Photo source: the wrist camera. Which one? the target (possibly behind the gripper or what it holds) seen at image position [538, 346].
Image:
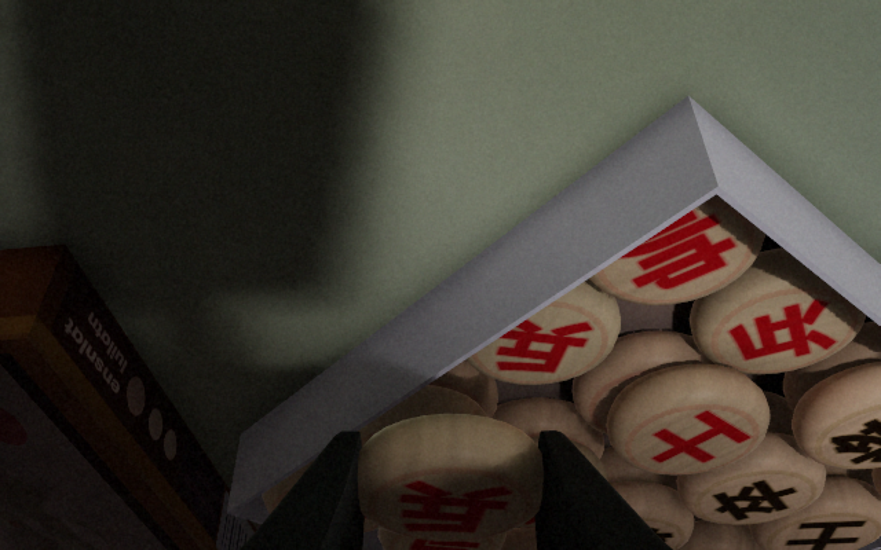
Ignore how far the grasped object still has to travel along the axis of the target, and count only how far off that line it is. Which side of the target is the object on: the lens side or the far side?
the lens side

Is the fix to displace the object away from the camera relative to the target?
Yes
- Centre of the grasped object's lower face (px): [449, 454]
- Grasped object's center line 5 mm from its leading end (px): [450, 487]
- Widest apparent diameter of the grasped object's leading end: 181 px
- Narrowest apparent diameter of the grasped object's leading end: 89 px
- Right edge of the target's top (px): [618, 341]
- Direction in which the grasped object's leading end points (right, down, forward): [-0.01, -0.75, 0.66]
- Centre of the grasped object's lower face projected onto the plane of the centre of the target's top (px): [447, 334]
